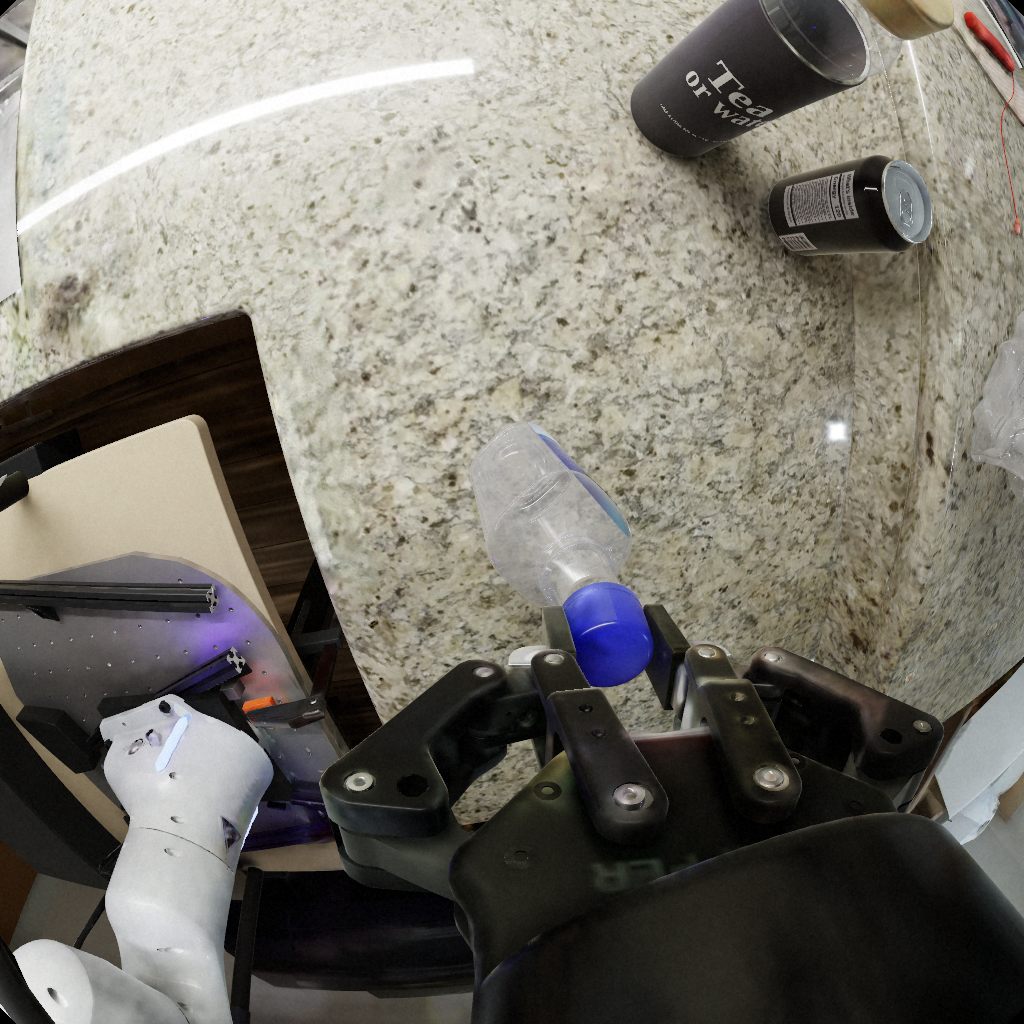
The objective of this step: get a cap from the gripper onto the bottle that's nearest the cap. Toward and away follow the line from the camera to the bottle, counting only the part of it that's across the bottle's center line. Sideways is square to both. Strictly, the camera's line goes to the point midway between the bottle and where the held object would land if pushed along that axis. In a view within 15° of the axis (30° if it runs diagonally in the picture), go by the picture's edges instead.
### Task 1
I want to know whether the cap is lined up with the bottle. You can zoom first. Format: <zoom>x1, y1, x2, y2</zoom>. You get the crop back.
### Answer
<zoom>520, 530, 680, 690</zoom>
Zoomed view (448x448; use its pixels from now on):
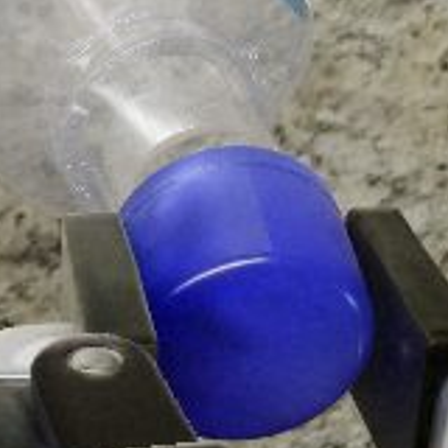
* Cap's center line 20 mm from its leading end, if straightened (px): x=275, y=337
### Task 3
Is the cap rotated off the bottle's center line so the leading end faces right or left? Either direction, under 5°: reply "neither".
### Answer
Right
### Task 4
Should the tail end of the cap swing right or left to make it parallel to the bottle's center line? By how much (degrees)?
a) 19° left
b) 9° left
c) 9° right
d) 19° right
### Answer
c
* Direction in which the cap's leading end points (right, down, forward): [0.00, -0.41, 0.91]
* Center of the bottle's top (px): x=205, y=202
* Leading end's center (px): x=225, y=244
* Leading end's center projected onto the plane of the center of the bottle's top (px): x=198, y=195
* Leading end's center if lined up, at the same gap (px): x=232, y=251
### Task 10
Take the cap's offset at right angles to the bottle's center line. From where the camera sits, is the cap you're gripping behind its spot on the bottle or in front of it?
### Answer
In front
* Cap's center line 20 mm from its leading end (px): x=250, y=343
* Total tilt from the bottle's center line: 9°
